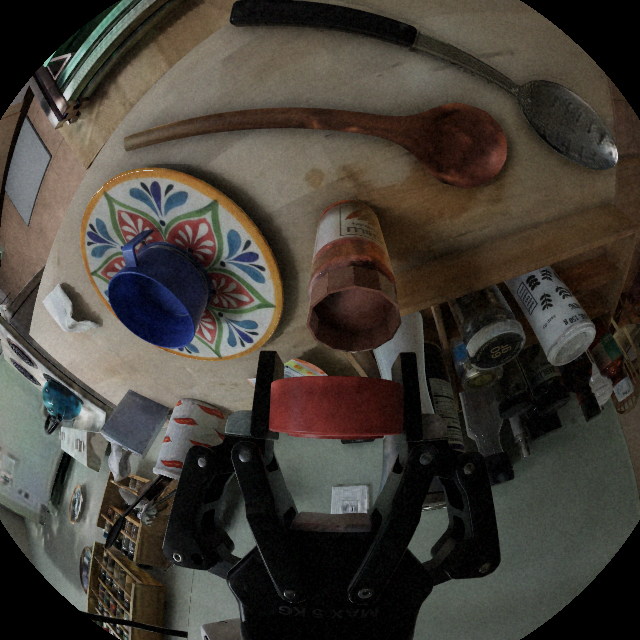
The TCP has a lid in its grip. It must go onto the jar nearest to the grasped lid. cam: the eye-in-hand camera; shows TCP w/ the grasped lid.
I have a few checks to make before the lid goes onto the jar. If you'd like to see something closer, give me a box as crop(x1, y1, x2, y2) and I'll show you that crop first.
crop(230, 260, 460, 490)
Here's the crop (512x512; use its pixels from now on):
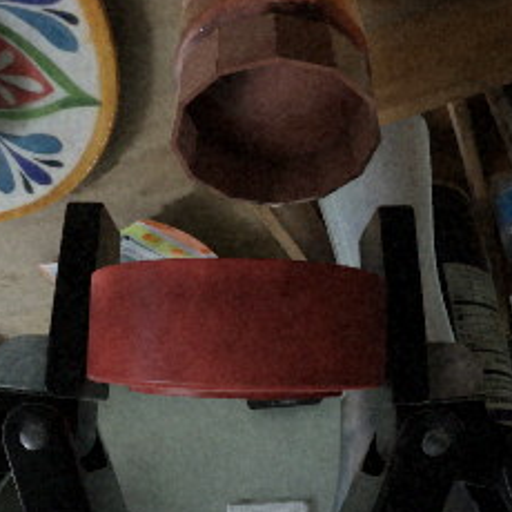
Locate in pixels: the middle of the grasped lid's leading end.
(238, 287)
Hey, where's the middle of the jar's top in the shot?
(276, 142)
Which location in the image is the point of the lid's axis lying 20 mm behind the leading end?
(235, 391)
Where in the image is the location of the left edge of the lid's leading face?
(95, 282)
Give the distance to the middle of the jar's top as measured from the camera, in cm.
13.5 cm
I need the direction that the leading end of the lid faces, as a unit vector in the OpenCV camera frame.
[0.04, -0.91, 0.41]
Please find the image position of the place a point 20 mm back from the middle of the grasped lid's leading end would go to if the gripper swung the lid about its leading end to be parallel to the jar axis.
(236, 385)
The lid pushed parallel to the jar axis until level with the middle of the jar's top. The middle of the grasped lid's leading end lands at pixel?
(241, 141)
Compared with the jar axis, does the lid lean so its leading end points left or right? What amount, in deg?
right, 1 deg
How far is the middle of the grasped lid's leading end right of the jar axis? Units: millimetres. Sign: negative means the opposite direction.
-8.2
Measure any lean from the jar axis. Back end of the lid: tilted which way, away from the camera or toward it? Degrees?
Away from the camera, 20°
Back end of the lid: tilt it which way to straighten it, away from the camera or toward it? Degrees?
Toward the camera, 20°
